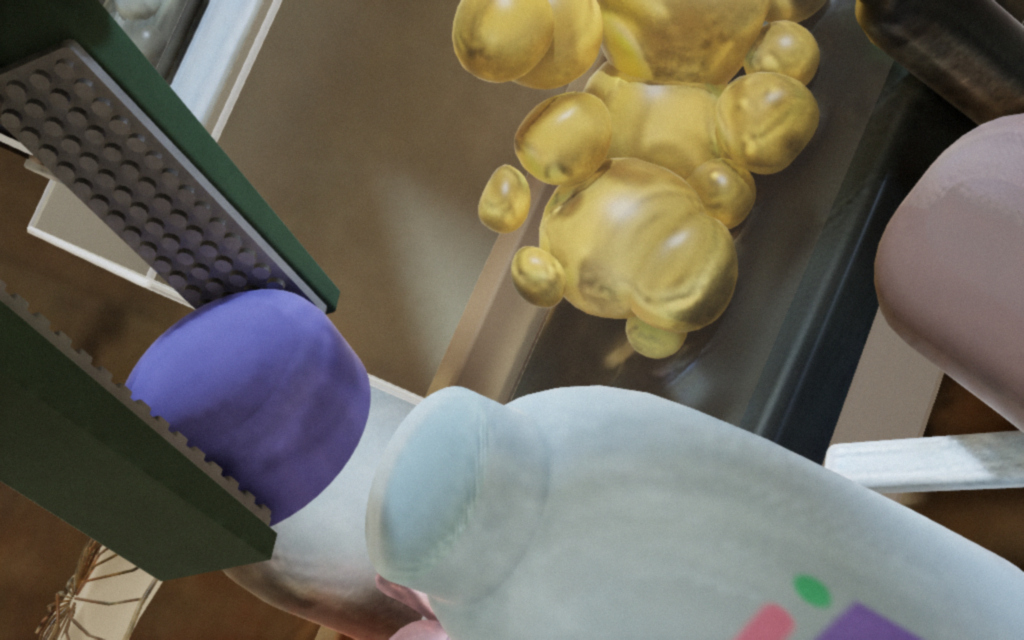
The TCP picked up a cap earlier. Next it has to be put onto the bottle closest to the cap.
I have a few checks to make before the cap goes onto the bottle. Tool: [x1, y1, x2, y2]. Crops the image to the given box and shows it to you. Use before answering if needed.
[0, 40, 600, 640]
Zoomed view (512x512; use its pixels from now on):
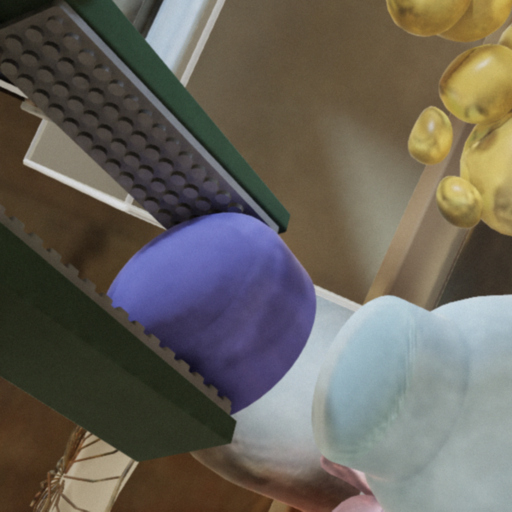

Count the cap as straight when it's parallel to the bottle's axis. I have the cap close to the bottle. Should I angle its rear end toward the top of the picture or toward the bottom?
Bottom

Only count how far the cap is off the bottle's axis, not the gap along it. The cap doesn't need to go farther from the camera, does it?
No, it doesn't.

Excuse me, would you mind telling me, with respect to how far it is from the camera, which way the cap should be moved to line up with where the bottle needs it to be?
Nearer the camera

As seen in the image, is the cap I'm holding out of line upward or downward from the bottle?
downward

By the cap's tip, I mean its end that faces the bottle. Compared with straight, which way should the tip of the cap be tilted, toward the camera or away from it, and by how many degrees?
Toward the camera, 19.1°
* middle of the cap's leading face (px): (224, 335)
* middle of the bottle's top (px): (362, 377)
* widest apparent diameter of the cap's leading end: 212 px
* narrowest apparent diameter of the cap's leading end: 136 px
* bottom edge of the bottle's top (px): (329, 461)
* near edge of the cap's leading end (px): (287, 374)
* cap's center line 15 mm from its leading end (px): (184, 291)
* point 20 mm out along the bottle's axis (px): (285, 347)
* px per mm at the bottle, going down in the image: 4.7
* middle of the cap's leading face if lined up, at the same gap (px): (233, 326)
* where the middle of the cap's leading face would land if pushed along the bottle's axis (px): (352, 386)
